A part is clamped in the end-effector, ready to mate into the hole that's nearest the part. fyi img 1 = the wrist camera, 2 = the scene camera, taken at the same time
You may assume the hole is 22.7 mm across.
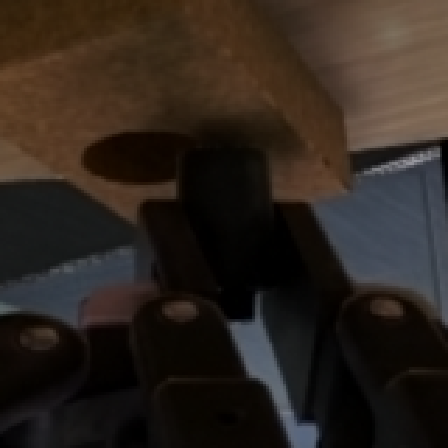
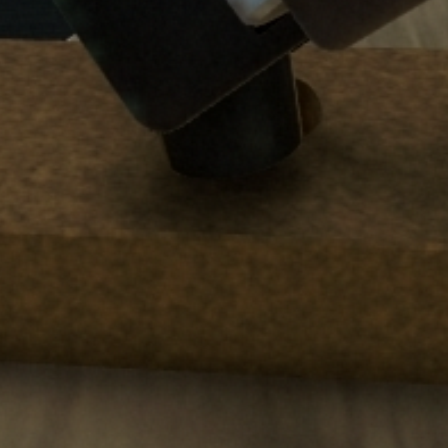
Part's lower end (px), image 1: [222, 154]
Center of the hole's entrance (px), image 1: [144, 159]
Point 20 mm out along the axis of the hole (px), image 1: [147, 265]
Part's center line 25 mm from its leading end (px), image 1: [225, 301]
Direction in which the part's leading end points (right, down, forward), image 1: [0.01, -0.99, 0.17]
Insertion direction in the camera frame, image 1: [0.02, -0.91, 0.41]
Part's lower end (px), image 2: [234, 149]
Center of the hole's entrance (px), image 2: [229, 105]
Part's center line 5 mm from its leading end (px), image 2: [225, 108]
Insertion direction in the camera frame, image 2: [0.04, 0.92, 0.40]
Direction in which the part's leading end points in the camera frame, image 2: [0.23, 0.94, 0.24]
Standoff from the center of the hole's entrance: 3 mm
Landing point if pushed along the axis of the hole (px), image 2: [234, 172]
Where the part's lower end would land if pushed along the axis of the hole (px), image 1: [221, 137]

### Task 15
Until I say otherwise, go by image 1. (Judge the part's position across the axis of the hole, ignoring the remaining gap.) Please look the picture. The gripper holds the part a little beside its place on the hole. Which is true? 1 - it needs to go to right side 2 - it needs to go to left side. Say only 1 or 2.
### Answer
2

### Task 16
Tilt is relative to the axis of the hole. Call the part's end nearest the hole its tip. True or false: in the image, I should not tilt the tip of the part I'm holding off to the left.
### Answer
False

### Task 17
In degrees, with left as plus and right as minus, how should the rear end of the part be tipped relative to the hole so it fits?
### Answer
-2°

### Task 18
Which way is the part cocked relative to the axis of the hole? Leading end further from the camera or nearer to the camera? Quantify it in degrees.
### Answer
Nearer, 14 degrees

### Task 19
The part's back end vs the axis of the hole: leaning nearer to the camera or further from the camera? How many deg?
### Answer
Further, 14 degrees

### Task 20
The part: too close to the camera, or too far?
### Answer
Too close
